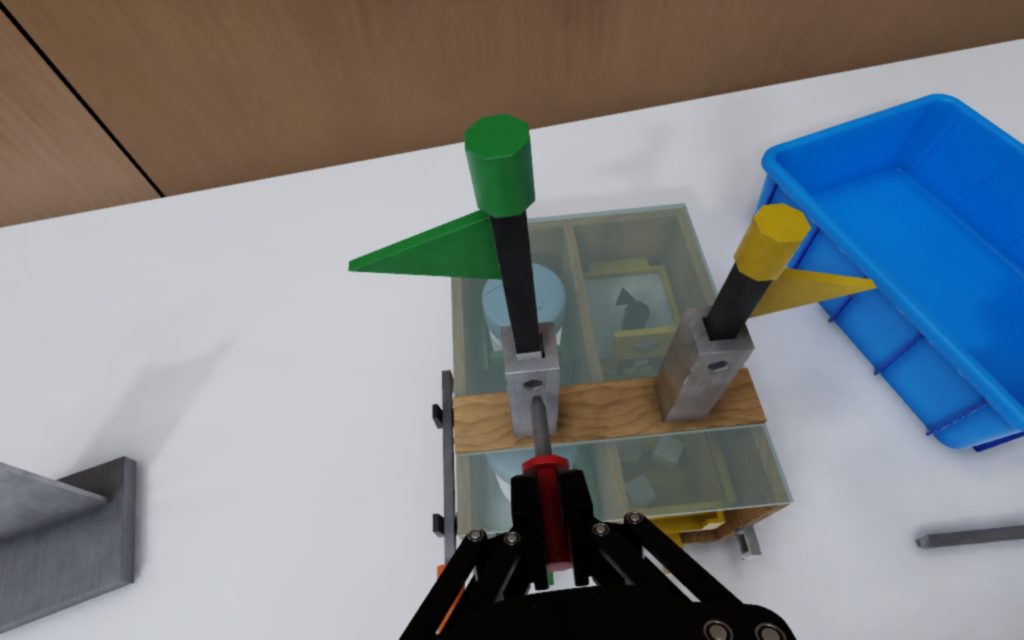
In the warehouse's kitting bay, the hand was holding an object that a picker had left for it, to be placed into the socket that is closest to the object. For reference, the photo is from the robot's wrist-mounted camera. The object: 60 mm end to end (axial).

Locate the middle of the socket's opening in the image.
[533, 385]
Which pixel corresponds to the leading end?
[536, 397]
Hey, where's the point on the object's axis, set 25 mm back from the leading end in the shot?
[544, 459]
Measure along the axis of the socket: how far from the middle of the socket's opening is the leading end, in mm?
3.3 mm
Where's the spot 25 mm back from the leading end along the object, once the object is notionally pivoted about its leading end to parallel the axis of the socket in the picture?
[544, 462]
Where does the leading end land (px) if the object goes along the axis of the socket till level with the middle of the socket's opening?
[535, 389]
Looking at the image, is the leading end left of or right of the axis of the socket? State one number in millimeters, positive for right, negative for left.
0.7
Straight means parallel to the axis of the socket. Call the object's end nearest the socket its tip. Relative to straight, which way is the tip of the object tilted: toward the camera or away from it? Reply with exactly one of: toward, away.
away
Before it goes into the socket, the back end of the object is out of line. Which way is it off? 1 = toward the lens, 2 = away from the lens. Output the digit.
1
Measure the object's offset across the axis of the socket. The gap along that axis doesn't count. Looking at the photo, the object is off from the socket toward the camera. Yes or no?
No
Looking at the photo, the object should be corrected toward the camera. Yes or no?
Yes
